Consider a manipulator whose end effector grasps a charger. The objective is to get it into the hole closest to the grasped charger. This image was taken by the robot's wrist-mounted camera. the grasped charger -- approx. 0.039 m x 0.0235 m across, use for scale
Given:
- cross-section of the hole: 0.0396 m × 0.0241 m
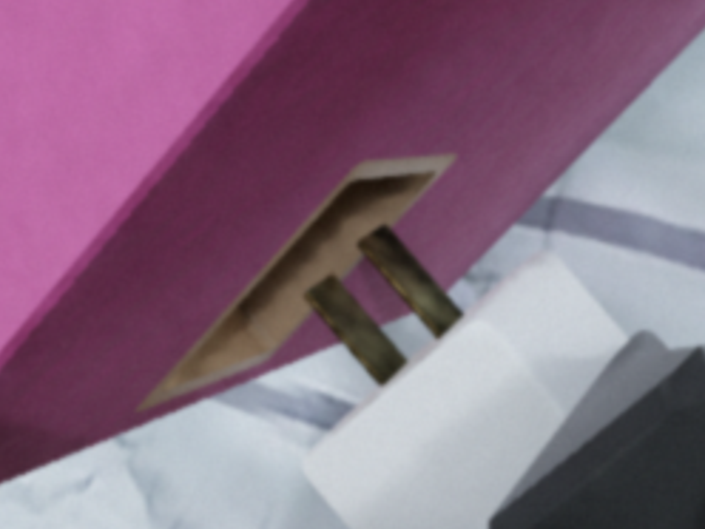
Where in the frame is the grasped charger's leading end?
(343, 258)
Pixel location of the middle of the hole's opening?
(306, 275)
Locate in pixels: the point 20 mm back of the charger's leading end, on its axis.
(438, 369)
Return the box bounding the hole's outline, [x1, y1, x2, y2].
[158, 170, 439, 393]
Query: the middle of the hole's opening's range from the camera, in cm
13.4 cm
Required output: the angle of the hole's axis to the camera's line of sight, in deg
74
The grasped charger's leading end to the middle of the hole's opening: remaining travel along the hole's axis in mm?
1 mm
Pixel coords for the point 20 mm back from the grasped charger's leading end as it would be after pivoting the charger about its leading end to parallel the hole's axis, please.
(437, 370)
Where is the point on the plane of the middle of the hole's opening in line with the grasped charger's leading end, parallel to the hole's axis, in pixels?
(336, 250)
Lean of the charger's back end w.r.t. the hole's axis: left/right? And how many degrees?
1° right
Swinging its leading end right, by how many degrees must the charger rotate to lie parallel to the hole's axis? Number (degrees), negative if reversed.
1
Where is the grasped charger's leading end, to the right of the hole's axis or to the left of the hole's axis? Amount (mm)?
5 mm right
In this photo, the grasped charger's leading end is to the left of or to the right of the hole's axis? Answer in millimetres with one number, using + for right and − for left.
5
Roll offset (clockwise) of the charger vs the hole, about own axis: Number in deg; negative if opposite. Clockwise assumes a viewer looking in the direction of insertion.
-11
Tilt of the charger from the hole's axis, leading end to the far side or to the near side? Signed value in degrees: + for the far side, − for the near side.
-10
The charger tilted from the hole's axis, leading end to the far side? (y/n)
No
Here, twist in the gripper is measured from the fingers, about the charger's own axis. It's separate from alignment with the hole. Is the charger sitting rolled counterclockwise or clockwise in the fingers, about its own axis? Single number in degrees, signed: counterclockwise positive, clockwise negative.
16
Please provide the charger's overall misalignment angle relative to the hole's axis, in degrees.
10
